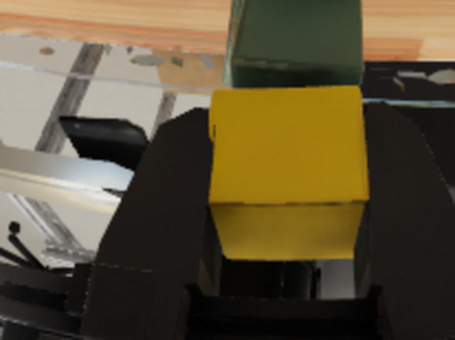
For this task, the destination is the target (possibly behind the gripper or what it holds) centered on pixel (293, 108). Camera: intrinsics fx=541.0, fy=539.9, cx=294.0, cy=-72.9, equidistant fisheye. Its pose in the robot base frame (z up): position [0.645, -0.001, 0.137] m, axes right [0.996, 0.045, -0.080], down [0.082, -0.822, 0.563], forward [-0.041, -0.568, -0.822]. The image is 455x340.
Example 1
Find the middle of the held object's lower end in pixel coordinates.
x=290, y=126
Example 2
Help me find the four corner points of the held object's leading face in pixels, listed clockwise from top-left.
x=210, y=87, x=361, y=82, x=358, y=157, x=232, y=160
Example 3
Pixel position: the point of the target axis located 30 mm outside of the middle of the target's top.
x=280, y=227
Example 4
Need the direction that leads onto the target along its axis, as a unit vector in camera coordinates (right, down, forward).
[0.08, -0.56, 0.82]
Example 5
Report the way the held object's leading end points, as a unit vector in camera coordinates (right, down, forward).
[0.01, -0.57, 0.82]
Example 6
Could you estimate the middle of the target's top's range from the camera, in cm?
12.5 cm
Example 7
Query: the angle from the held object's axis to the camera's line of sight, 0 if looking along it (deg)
56
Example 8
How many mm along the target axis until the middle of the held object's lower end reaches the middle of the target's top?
6.5 mm
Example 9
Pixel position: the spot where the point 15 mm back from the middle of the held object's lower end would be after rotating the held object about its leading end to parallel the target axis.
x=284, y=186
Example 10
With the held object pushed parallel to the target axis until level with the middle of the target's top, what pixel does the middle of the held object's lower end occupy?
x=293, y=103
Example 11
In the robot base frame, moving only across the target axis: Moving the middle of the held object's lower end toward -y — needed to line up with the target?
Yes
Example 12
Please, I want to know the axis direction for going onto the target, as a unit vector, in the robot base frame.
[0.00, 0.00, -1.00]
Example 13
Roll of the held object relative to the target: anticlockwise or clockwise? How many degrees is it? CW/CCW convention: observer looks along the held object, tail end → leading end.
6° anticlockwise
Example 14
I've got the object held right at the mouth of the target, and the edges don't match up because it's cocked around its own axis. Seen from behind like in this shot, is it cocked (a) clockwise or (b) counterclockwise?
b
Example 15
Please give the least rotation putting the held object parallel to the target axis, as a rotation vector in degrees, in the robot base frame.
[0, -4, 0]
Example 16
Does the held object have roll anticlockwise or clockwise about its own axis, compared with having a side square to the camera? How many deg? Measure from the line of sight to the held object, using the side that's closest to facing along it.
5° anticlockwise
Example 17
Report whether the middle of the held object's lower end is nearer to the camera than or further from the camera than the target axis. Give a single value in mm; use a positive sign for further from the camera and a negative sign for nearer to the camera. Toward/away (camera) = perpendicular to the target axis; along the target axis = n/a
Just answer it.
-1.9
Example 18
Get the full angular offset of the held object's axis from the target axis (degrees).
4
